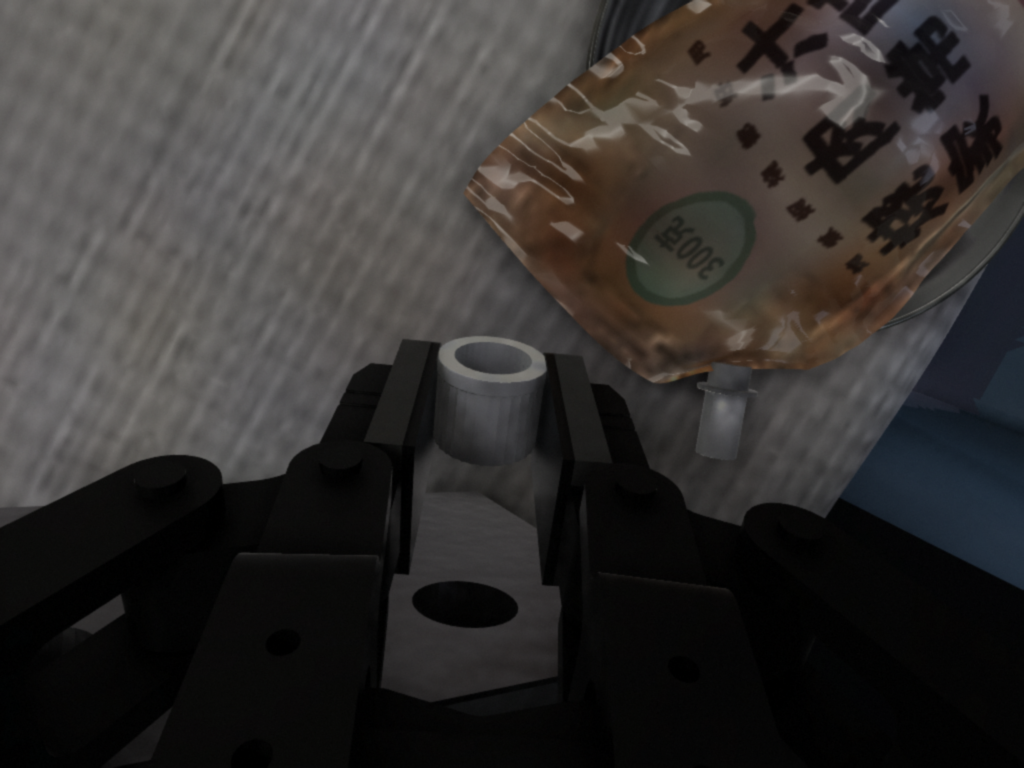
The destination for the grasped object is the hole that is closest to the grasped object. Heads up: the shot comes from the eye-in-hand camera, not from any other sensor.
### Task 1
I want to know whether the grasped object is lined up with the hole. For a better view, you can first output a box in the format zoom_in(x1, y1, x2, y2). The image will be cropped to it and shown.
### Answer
zoom_in(280, 230, 710, 660)
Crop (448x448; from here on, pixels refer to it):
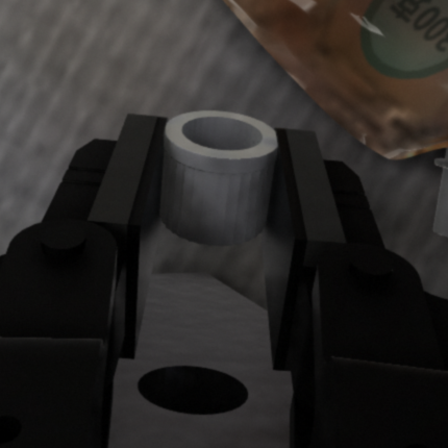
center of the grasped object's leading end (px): (212, 218)
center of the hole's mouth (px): (193, 388)
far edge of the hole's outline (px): (195, 366)
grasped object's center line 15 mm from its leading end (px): (221, 141)
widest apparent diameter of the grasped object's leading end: 107 px
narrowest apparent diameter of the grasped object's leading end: 55 px
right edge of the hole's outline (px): (248, 393)
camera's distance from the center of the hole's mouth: 13.1 cm
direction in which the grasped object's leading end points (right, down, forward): [-0.11, 0.89, 0.44]
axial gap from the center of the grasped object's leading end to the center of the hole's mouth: 31 mm
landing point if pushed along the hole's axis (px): (193, 388)
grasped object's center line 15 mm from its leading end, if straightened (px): (222, 133)

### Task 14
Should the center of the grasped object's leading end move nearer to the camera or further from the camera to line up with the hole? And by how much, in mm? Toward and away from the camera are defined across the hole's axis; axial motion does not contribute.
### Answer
0 mm

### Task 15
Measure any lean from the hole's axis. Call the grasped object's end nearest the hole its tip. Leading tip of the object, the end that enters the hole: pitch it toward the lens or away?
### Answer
Toward the lens

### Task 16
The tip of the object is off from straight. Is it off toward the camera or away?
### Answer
away
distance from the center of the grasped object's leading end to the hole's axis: 0 mm
